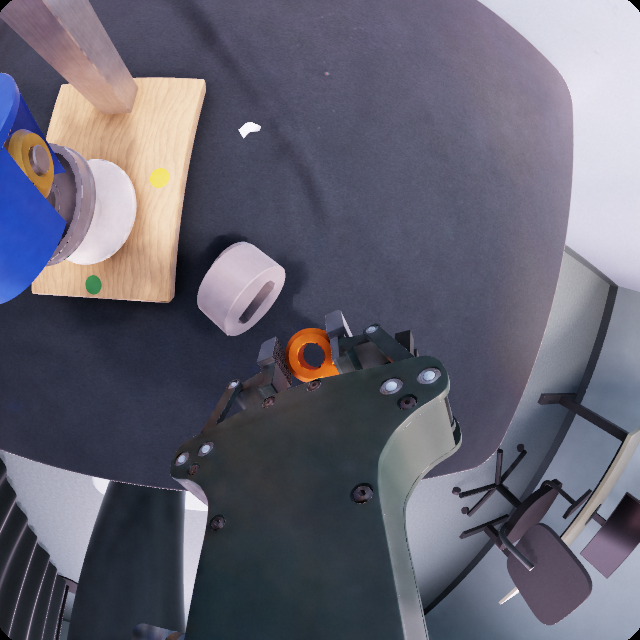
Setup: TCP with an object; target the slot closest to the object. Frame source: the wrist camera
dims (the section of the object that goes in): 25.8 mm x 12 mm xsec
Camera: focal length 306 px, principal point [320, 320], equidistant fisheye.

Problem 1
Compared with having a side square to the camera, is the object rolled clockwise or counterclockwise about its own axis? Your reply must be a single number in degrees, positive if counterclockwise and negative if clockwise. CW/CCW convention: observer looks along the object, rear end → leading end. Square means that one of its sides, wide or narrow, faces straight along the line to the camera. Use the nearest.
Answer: 11

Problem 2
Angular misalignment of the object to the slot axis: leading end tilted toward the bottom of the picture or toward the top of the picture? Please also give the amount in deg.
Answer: 1° down

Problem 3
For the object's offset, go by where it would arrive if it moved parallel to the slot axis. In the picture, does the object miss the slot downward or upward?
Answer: It misses downward in the picture.

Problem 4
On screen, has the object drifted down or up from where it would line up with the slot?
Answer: Down

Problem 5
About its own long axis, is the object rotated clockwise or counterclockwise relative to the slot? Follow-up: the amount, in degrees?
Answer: 3° counterclockwise

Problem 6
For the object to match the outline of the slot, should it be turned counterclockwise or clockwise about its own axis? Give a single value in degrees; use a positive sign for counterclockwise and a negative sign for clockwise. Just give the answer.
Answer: -3

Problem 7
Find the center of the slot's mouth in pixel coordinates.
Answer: [256, 302]

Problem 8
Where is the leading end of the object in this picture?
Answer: [292, 338]

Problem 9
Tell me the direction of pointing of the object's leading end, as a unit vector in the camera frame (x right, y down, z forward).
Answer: [-0.78, -0.60, 0.16]

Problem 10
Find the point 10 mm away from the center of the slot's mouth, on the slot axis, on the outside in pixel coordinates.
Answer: [270, 314]

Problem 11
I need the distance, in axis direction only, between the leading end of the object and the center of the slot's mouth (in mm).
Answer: 26.5

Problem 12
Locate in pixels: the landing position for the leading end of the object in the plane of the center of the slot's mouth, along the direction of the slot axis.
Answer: [253, 305]

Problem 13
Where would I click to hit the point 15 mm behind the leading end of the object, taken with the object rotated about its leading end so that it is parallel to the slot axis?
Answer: [316, 358]
